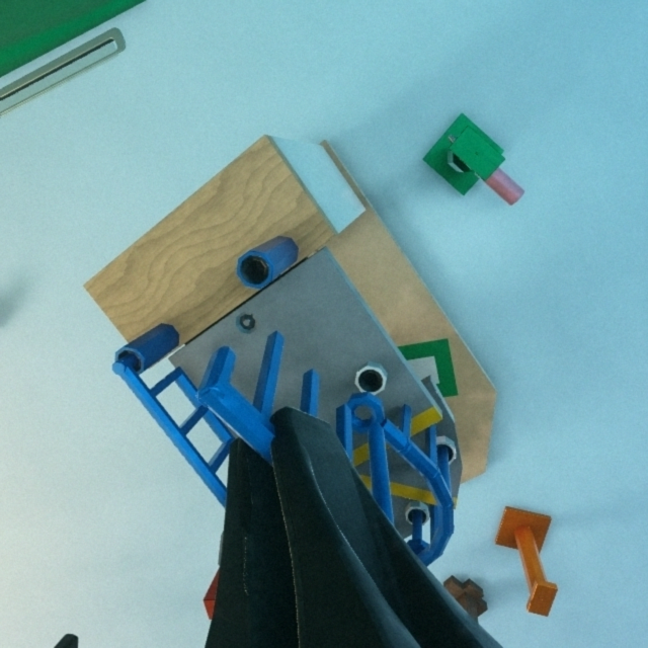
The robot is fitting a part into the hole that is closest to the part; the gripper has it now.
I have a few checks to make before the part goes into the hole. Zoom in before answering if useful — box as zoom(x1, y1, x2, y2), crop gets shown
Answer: zoom(300, 380, 420, 500)
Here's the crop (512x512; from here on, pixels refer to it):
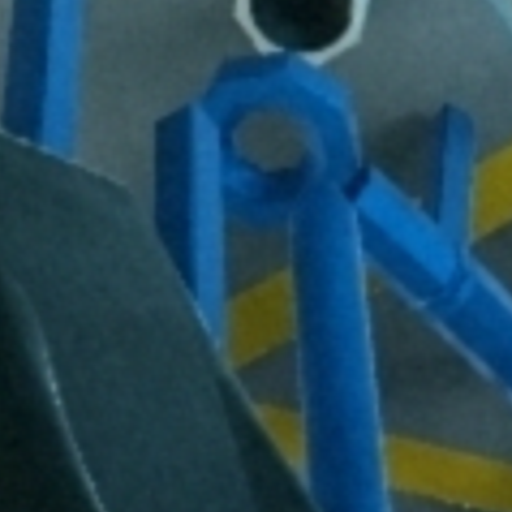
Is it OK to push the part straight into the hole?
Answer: No. Swing the part's back end 10° to the left and 12° toward the viewer, pivoting on its leading end. Shift the part 5 mm to the left and 4 mm away from the viewer. Then push it straight in.
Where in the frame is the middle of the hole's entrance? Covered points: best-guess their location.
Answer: (267, 151)
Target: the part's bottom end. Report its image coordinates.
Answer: (319, 189)
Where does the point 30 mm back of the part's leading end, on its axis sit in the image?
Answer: (343, 449)
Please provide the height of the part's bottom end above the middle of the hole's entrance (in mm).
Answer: 13 mm
